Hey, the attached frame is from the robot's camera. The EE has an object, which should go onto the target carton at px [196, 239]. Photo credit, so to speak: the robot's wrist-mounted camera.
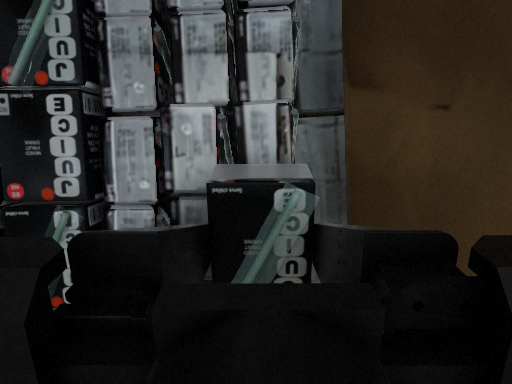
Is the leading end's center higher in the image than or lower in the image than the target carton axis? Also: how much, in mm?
15.4 mm higher
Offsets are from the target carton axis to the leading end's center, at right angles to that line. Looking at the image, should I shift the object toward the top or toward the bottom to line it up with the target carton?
Shift it toward the bottom of the image.
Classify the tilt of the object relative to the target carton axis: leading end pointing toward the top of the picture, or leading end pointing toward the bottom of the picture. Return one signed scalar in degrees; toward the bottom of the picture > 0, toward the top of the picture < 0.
-11.0
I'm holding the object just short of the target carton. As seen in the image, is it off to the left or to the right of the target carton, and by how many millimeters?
To the right, 37.2 mm
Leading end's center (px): [261, 217]
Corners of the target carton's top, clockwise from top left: [167, 196], [223, 196], [224, 281], [171, 281]
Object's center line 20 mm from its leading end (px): [261, 233]
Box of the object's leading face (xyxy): [215, 163, 306, 266]
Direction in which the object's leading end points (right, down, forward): [0.02, -0.33, 0.94]
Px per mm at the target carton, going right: 1.7
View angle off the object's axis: 23.4°
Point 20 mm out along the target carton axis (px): [189, 250]
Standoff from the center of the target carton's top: 9.6 mm
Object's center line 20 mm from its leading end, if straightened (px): [261, 226]
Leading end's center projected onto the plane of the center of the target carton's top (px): [261, 213]
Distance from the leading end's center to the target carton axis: 40.3 mm
